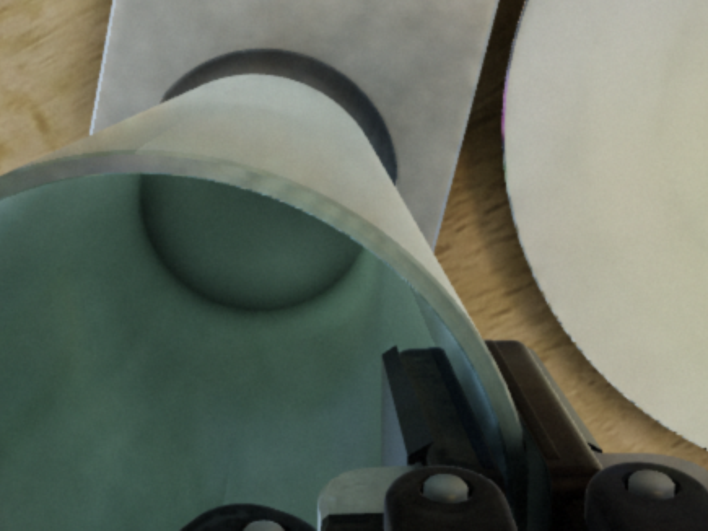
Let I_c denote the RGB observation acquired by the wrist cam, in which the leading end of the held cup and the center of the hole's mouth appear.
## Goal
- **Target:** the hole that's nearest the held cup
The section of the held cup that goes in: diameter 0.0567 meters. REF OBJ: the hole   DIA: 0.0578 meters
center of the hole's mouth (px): [264, 177]
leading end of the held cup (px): [256, 196]
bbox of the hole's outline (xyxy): [136, 48, 397, 301]
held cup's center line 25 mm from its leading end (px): [244, 233]
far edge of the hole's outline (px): [225, 293]
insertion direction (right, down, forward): [0.15, -0.24, 0.96]
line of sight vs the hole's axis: 16°
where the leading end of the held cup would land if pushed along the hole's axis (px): [259, 188]
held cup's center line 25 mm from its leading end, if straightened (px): [244, 232]

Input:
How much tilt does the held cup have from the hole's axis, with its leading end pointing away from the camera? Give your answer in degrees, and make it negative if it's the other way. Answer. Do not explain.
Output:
0

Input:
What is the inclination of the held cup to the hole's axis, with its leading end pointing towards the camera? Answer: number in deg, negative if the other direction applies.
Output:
0

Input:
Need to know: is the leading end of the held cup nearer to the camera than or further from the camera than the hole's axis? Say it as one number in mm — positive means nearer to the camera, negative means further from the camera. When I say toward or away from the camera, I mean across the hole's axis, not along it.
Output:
-2.7

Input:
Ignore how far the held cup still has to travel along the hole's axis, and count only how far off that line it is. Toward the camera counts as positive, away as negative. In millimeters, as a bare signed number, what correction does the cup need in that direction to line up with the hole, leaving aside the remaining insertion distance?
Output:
2.7

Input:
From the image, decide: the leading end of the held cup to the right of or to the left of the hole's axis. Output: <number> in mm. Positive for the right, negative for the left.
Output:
-0.4
